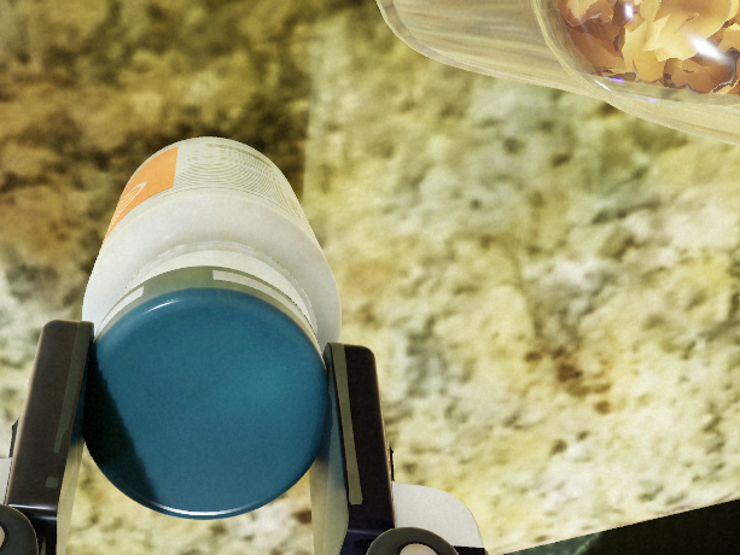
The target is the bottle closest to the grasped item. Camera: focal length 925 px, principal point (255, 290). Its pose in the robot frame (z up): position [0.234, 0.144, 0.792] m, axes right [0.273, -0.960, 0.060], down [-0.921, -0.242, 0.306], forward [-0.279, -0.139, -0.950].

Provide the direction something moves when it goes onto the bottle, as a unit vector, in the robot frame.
[0.00, 0.00, -1.00]
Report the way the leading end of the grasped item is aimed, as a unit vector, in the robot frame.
[0.00, 0.00, -1.00]
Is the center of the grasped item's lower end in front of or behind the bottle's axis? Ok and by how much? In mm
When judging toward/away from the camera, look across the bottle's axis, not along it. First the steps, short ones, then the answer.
Leading end at (205, 376), bottle at (215, 372)
Gap along the axis ≈ 2.7 mm
Pushed straight on, it lands at (204, 370)
Its miss has a component of 2.6 px toward the viewer
Scale that way ≈ 5.49 px/mm
Offset = 2.6 / 5.49 = 0.5 mm
So: 0.5 mm in front
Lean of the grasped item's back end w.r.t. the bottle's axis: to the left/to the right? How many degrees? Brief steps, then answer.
Leading end at (205, 376)
10 mm back along its center line: (205, 402)
If it were straight, that would be at (205, 402)
The difference has a component of 0.0 px to the right
At about 6.45 px/mm, that's 0.0 / 6.45 = 0.0 mm
Its back end leans asin(0.0 / 10) = 0° that way
So: 0 deg
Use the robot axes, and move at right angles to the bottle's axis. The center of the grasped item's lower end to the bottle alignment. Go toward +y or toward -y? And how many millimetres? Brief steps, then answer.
Move to the right ≈ 1.7 mm, along [0.29, -0.96, 0.00]
Move away from the viewer ≈ 0.5 mm, along [-0.96, -0.29, 0.00]
y: 1.7 × -0.96 + 0.5 × -0.29 = -1.8 mm
So: 1.8 mm -y
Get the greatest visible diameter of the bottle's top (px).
216
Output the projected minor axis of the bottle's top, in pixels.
198
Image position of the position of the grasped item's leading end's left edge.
(87, 381)
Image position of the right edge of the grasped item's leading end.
(321, 372)
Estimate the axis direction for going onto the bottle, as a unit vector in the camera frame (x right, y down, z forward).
[-0.06, -0.31, 0.95]
